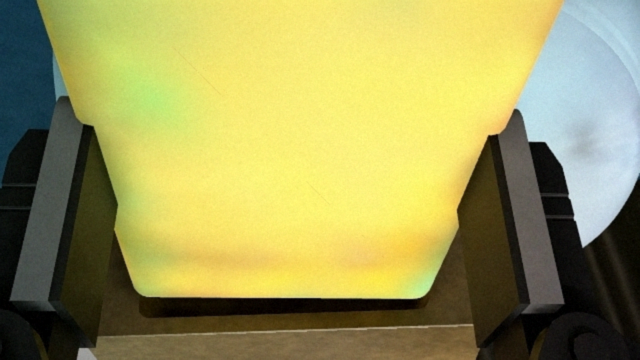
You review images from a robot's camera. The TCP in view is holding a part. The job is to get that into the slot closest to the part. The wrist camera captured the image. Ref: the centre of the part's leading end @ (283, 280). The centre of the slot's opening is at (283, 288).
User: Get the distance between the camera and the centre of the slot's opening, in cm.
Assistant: 16.6 cm

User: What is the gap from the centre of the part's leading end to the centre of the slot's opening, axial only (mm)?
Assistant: 4.8

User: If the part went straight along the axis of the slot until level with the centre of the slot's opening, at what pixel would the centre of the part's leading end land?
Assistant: (284, 289)

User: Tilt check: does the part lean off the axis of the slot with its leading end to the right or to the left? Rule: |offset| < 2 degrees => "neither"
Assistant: left

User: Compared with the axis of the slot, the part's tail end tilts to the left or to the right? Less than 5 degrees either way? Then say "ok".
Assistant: right

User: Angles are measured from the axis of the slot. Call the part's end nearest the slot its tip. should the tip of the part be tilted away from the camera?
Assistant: no
